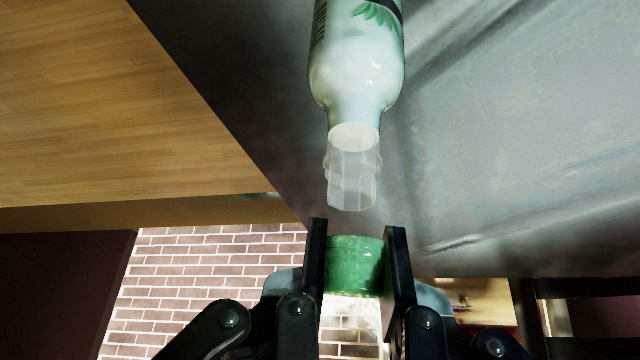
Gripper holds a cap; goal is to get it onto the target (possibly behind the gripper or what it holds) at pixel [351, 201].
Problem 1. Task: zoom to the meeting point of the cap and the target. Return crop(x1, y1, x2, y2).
crop(280, 130, 480, 330)
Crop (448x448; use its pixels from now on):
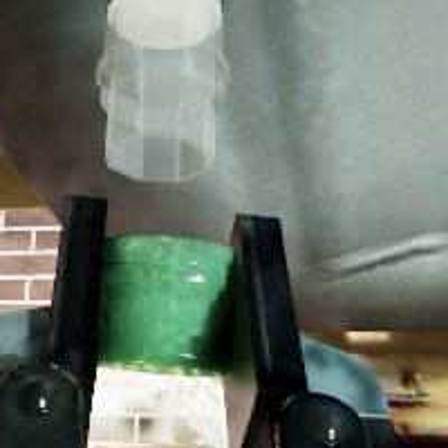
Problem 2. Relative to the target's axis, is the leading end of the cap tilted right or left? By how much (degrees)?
right, 1.4 degrees
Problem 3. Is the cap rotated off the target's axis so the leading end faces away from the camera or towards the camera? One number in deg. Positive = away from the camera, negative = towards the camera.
-10.2
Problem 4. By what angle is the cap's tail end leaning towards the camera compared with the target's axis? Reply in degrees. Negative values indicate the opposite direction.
-10.2
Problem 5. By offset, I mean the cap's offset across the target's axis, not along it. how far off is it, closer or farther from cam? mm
closer, 2.3 mm
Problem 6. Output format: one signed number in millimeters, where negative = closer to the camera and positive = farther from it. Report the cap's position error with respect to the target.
-2.3
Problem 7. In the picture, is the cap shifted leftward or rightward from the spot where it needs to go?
It's shifted rightward.
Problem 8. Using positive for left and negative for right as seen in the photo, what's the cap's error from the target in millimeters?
-1.6 mm
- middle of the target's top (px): [159, 159]
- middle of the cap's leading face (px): [165, 250]
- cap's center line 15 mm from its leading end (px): [160, 340]
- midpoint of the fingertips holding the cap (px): [164, 243]
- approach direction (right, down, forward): [0.07, -0.87, 0.49]
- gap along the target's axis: 18.3 mm
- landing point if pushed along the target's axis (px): [168, 153]
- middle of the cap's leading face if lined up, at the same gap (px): [155, 254]
